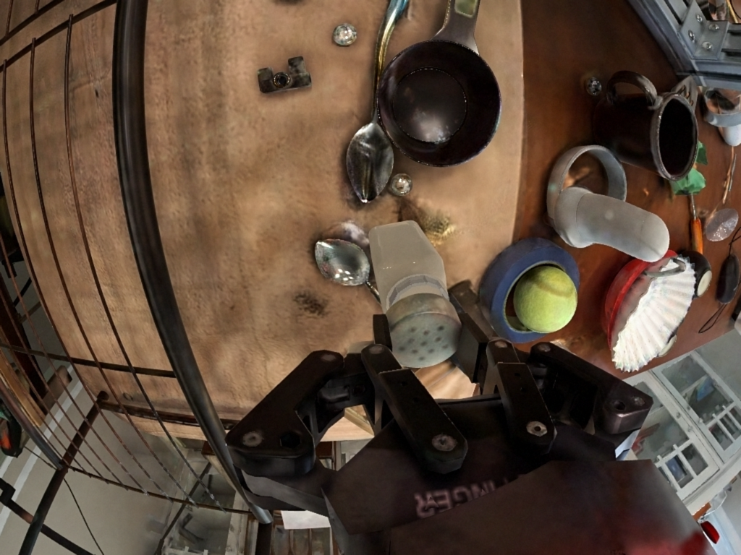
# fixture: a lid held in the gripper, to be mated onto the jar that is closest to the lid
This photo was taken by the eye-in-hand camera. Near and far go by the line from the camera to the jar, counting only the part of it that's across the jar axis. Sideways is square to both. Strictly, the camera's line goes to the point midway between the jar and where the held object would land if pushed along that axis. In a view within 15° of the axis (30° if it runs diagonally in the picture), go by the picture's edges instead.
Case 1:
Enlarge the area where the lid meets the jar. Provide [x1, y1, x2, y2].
[340, 250, 490, 400]
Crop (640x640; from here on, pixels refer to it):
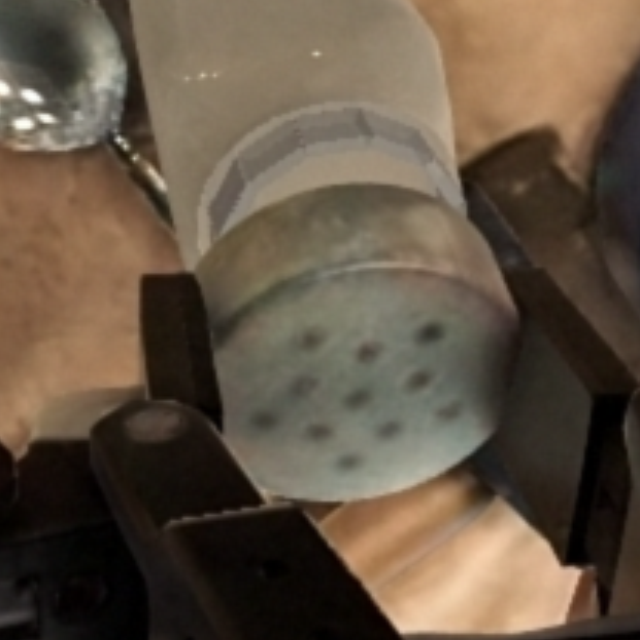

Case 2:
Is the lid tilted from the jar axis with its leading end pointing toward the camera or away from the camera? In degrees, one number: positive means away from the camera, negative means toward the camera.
-4

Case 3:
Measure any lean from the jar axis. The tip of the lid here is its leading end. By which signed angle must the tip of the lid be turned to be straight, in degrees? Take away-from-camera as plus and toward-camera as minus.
+4°

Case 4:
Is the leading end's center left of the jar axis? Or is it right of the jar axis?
Left

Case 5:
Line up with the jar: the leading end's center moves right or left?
Right

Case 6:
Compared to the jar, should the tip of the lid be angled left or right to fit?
Left.

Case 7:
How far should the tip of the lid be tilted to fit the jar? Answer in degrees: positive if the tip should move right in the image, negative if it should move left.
-3°
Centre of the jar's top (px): (344, 251)
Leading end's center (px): (338, 308)
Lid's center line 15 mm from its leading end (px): (359, 389)
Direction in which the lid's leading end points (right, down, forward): [-0.05, -0.53, 0.85]
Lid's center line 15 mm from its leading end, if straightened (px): (363, 380)
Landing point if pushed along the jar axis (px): (317, 249)
